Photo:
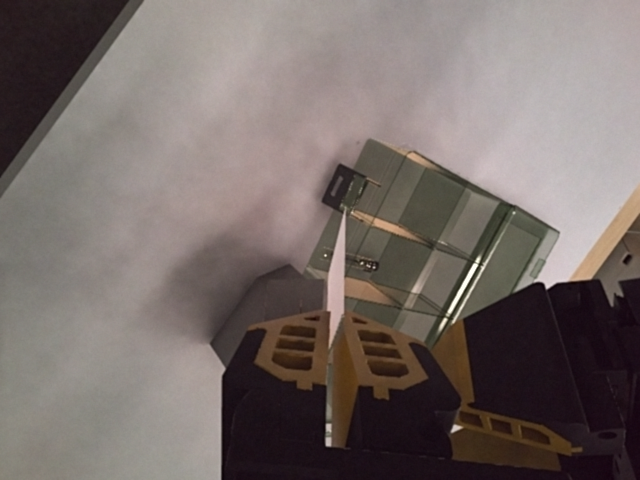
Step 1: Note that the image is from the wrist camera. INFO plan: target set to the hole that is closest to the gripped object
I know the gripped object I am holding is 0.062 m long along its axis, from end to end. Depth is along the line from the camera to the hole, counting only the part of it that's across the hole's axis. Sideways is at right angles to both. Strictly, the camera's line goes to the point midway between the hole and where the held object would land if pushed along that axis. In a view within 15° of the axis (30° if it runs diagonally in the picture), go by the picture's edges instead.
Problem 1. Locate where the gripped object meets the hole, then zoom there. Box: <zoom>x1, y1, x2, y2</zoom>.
<zoom>190, 190, 440, 440</zoom>
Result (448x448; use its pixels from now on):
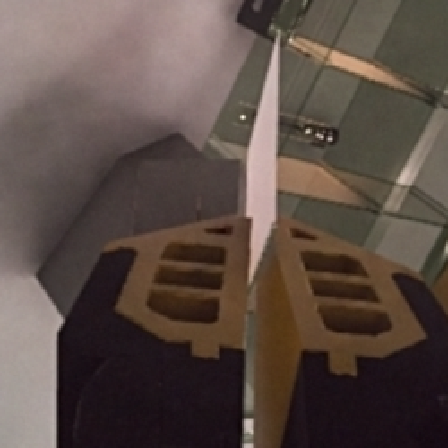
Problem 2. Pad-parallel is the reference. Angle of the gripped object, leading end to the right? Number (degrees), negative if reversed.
-1
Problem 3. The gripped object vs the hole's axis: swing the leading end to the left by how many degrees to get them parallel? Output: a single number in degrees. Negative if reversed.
-10
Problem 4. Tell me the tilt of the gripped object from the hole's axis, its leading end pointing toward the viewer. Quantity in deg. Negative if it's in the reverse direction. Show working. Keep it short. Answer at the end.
Leading end at (246, 227)
50 mm back along its center line: (271, 146)
If it were straight, that would be at (216, 134)
The difference has a component of 28.7 px toward the viewer
At about 4.57 px/mm, that's 28.7 / 4.57 = 6.3 mm
Its tail end leans asin(6.3 / 50) = 7° that way, so its leading end points away from the viewer
=> -7
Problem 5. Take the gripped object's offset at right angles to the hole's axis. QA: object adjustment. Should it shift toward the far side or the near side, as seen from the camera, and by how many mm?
Far side, 8.1 mm
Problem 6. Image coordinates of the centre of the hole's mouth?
(199, 263)
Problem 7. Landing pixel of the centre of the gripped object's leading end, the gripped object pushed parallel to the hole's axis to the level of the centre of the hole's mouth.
(259, 268)
